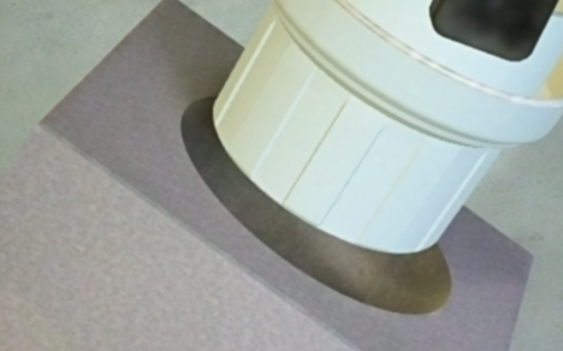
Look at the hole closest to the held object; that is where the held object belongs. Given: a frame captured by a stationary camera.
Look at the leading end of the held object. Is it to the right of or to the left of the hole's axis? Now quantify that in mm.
2.8 mm left

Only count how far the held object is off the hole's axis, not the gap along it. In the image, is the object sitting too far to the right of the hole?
No

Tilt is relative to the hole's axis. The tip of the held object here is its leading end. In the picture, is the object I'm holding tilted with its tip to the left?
No

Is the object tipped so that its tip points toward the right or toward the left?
Its tip points toward the right.

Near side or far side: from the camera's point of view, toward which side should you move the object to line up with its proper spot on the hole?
Far side

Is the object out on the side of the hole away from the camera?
No

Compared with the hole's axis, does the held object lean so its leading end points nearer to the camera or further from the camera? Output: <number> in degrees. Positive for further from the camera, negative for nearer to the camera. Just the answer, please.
+2

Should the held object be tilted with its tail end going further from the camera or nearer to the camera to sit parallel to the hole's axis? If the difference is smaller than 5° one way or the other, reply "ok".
ok

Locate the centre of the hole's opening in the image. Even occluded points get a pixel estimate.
(318,202)

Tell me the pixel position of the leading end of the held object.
(325,171)

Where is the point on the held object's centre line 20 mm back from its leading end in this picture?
(370,100)

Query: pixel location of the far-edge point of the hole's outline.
(353,155)

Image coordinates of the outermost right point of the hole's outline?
(448,298)

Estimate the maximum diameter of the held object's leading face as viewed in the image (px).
258

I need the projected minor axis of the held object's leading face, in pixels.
106

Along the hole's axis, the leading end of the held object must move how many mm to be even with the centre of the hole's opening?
7.8 mm

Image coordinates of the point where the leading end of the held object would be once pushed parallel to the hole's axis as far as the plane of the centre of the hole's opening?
(306,197)

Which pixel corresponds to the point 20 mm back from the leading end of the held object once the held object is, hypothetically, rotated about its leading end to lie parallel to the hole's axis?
(376,103)
